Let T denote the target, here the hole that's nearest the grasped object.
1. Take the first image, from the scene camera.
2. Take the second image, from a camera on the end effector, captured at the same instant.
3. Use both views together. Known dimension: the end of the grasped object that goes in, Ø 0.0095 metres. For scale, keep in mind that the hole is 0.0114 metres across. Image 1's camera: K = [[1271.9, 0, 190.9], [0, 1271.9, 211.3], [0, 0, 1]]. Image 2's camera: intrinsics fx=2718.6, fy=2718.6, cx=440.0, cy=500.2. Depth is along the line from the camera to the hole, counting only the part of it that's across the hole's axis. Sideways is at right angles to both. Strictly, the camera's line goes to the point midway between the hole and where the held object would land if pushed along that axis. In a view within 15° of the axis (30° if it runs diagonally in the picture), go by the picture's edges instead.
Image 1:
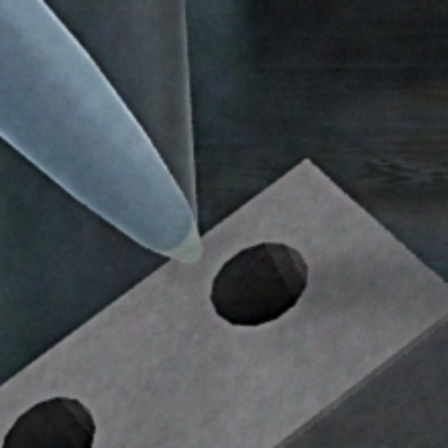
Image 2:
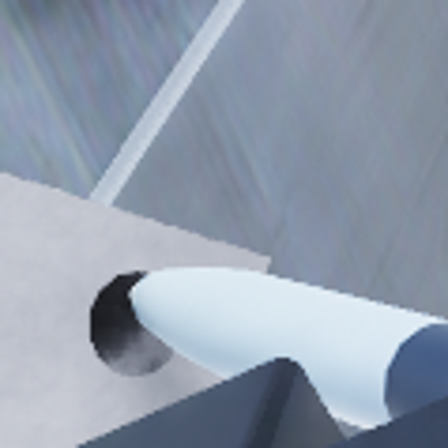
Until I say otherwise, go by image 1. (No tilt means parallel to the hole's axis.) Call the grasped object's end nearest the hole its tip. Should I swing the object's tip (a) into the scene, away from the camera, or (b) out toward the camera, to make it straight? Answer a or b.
b
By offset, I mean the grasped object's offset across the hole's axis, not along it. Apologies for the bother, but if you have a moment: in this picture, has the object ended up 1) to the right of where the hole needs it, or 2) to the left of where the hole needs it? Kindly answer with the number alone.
2
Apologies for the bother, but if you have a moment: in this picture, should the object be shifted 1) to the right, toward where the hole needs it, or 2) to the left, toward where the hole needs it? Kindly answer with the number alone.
1
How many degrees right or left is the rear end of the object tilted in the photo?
6.9° left.
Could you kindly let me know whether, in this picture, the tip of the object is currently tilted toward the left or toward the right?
The tip is tilted toward the right.
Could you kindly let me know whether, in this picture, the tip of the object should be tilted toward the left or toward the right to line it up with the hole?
The tip should be tilted toward the left.
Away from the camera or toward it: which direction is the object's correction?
Toward the camera.
